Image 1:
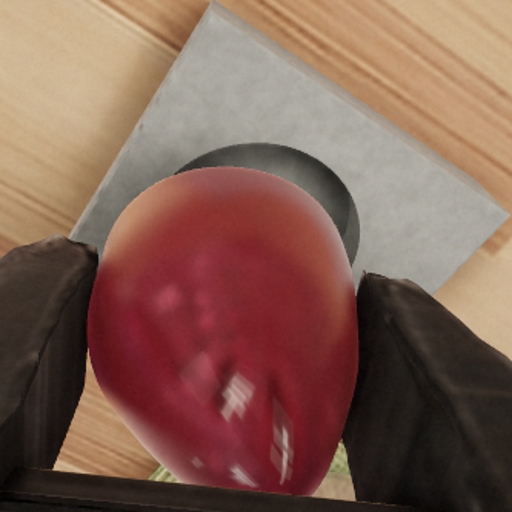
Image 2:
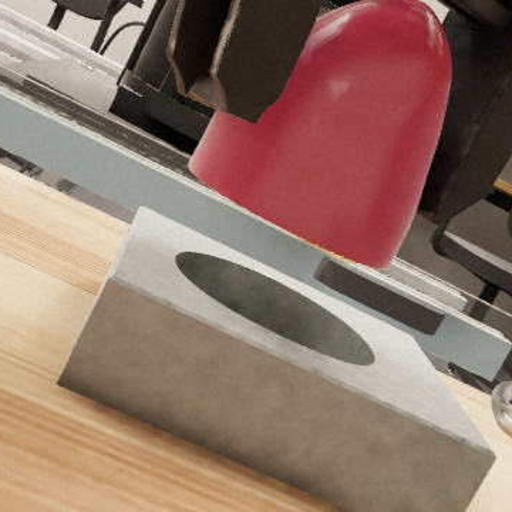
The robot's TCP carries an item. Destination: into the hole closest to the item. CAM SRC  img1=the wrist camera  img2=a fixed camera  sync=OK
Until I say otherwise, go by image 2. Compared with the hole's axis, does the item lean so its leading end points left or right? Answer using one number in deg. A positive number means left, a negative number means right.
0

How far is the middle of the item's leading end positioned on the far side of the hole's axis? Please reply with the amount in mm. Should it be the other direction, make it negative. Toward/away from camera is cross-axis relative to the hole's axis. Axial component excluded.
-2.1

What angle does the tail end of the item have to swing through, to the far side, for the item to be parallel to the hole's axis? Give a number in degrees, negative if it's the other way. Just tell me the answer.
1

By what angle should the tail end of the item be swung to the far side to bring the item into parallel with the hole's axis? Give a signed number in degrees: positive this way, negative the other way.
1

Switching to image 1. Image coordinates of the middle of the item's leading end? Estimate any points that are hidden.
(223, 275)

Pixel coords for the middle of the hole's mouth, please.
(252, 242)

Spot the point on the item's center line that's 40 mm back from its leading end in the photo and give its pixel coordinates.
(218, 458)

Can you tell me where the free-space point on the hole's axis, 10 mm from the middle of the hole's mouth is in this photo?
(254, 267)

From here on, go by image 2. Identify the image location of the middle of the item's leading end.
(288, 215)

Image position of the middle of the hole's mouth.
(276, 305)

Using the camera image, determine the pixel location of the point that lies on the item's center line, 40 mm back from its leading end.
(390, 19)

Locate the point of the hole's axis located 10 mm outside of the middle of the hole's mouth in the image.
(300, 259)

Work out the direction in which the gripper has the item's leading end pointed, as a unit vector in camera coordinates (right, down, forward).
[-0.46, 0.87, 0.17]

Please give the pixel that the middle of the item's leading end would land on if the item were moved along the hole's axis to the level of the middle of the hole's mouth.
(248, 293)

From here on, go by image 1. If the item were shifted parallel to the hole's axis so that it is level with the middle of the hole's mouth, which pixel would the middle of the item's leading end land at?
(224, 231)
